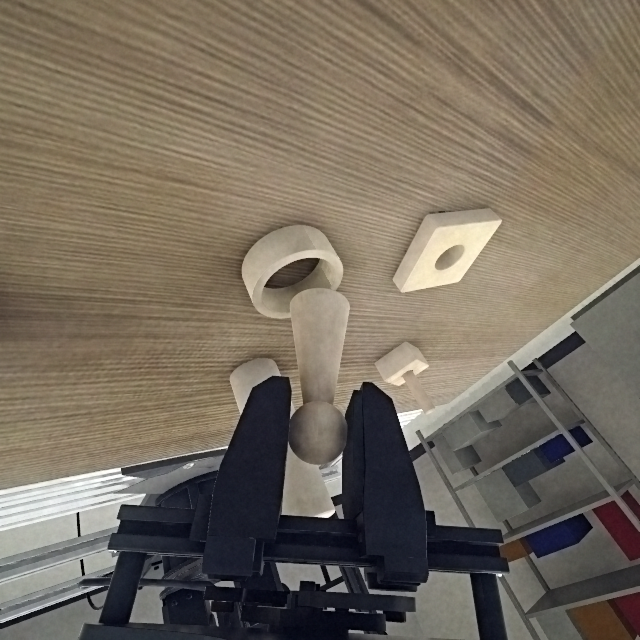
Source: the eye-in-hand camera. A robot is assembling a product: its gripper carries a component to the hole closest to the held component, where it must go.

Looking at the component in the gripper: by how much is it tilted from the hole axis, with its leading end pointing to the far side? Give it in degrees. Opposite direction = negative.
9

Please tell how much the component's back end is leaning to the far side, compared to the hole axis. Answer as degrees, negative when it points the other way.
-9

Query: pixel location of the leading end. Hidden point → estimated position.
(319, 307)

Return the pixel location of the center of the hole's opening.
(299, 287)

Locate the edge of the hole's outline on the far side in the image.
(309, 306)

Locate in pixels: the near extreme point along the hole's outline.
(287, 264)

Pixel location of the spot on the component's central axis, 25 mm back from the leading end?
(318, 360)

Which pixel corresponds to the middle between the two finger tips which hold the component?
(320, 394)

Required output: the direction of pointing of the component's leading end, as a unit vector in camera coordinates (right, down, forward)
[0.01, -0.80, 0.60]

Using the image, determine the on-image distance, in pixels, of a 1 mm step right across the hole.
2.4

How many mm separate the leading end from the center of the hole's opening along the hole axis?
13.0 mm
